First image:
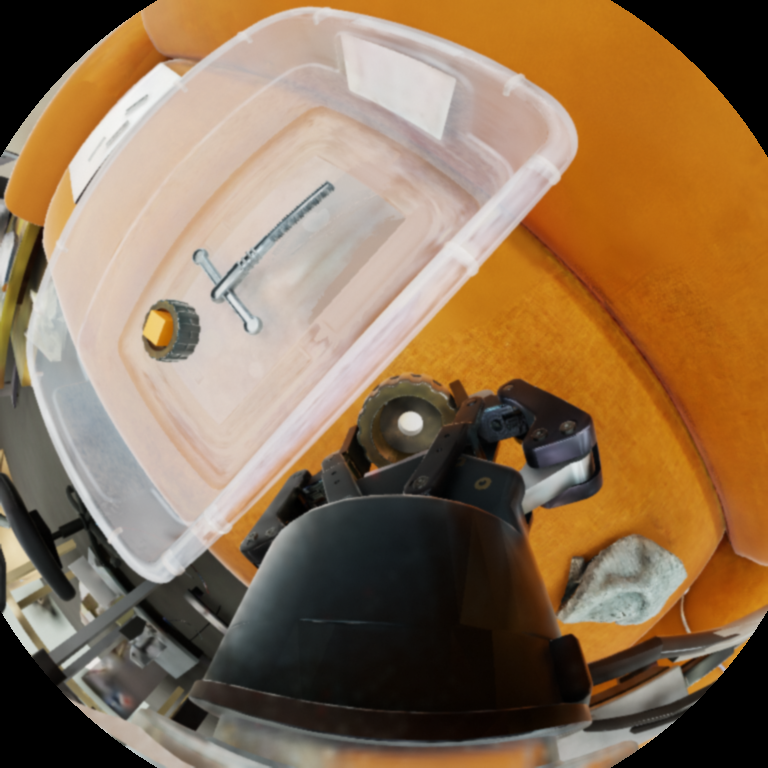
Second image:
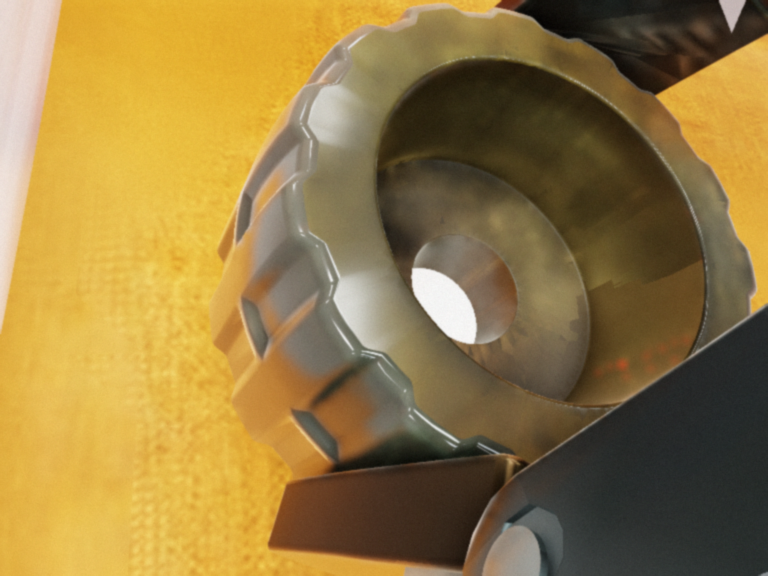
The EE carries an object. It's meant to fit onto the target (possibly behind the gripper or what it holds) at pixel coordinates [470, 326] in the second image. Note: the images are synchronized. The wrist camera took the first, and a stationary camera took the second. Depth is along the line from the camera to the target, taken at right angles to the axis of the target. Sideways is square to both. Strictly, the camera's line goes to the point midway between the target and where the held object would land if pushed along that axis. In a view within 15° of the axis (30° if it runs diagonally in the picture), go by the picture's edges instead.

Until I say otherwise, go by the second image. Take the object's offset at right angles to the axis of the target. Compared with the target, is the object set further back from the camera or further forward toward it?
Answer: Further forward
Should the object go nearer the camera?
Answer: No
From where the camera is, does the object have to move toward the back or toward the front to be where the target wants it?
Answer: back
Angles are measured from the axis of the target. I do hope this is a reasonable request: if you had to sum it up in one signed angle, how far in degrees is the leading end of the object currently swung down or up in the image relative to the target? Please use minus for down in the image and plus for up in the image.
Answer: +2°
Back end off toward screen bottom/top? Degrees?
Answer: Toward screen bottom, 2°
